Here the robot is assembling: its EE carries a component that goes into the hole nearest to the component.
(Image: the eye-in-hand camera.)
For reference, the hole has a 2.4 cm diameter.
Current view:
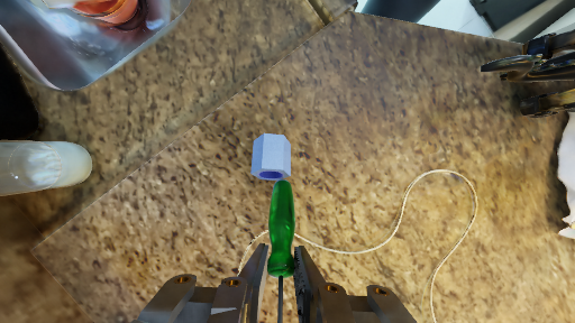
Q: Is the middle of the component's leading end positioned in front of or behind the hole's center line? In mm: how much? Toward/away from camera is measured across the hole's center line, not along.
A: Can't tell exactly from this view: probably between 2.0 mm in front and 14.0 mm behind. A closer look or another angle would help.
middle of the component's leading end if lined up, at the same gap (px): [270, 181]
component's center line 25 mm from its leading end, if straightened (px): [282, 208]
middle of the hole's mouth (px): [270, 175]
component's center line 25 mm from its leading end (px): [282, 203]
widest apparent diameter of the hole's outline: 24 px
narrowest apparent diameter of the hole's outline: 8 px
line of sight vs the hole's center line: 71°
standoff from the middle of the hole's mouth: 7.1 mm
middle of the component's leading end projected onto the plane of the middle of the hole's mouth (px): [282, 177]
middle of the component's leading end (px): [282, 183]

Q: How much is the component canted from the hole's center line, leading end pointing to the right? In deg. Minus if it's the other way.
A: +1
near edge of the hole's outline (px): [270, 171]
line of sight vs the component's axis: 47°
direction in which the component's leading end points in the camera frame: [-0.01, -0.64, 0.76]

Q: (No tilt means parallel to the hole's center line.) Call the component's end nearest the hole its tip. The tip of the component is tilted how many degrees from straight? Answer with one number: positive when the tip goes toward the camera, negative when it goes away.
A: -27°

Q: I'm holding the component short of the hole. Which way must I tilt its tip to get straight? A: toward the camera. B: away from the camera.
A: A
